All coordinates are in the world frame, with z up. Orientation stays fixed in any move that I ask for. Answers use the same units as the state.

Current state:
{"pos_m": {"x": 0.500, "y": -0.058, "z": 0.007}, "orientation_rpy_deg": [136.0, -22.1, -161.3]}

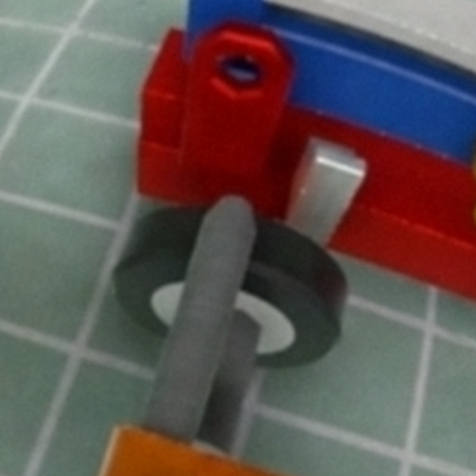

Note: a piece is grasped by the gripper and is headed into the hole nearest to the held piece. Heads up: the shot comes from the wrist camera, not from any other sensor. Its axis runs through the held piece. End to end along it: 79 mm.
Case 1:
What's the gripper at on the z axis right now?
0.007 m
